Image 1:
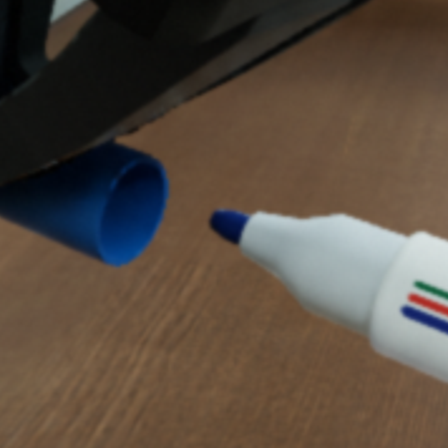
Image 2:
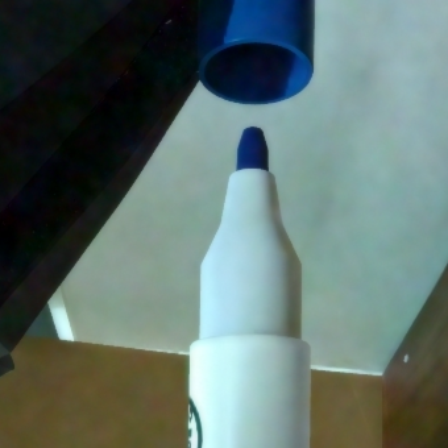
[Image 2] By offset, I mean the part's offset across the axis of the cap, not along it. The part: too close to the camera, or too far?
Too close
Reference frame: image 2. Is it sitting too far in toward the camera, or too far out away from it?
Too far in toward the camera
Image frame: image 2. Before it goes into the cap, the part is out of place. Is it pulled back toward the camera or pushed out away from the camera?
Pulled back
